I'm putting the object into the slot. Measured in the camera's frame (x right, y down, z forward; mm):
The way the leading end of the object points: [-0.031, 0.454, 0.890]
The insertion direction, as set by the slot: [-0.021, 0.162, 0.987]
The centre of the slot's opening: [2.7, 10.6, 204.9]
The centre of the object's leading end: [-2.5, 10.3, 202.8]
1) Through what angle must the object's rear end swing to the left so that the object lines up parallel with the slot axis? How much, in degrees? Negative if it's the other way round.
0.6

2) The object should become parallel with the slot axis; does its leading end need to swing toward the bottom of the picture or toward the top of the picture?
up

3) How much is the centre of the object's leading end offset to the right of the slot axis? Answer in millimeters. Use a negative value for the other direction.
-5.2
